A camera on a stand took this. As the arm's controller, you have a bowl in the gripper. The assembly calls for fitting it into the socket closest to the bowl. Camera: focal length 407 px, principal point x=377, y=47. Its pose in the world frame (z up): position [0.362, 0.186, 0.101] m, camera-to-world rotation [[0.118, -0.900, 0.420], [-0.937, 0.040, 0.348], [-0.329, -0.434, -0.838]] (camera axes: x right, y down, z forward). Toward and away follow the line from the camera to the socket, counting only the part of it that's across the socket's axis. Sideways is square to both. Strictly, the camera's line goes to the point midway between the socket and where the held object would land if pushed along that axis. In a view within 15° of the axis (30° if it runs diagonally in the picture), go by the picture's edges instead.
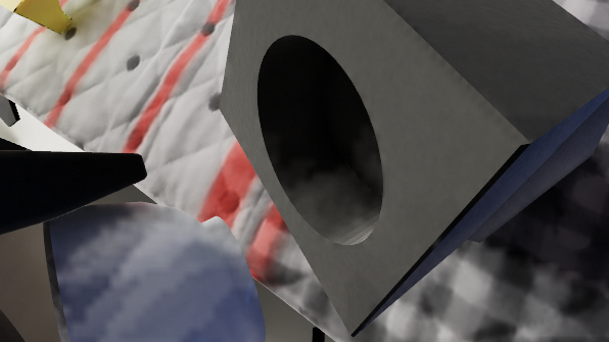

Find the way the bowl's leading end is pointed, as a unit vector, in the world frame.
[0.54, -0.51, -0.67]
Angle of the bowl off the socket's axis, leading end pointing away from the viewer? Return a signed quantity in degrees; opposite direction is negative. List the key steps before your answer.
Leading end at x=236, y=278
10 mm back along its center line: x=169, y=316
If it were straight, that would be at x=170, y=317
The difference has a component of 0.7 px away from the viewer
At about 1.16 px/mm, that's 0.7 / 1.16 = 0.6 mm
Its tail end leans asin(0.6 / 10) = 3° that way, so its leading end points toward the viewer
=> -3
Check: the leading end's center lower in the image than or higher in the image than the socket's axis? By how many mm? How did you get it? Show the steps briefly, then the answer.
Leading end at x=236, y=278, socket at x=309, y=139
Gap along the axis ≈ 19.5 mm
Pushed straight in, it lands at x=333, y=221
Its miss has a component of 83.9 px toward the bottom of the picture
Scale that way ≈ 5.3 px/mm
Offset = 83.9 / 5.3 = 15.8 mm
=> Lower, 15.8 mm
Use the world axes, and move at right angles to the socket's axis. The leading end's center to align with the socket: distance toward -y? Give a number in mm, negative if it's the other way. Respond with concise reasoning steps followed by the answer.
Move toward the bottom of the picture ≈ -15.8 mm, along [-0.83, -0.45, -0.33]
Move away from the viewer ≈ -3.9 mm, along [-0.16, 0.77, -0.62]
y: -15.8 × -0.45 + -3.9 × 0.77 = 4.1 mm
=> -4.1
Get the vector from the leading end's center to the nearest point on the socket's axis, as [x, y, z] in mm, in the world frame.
[13.8, 4.1, 7.7]
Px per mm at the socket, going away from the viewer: 2.6
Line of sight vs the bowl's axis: 79°
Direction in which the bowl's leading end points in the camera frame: [0.76, -0.21, 0.61]
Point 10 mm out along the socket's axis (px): x=262, y=159
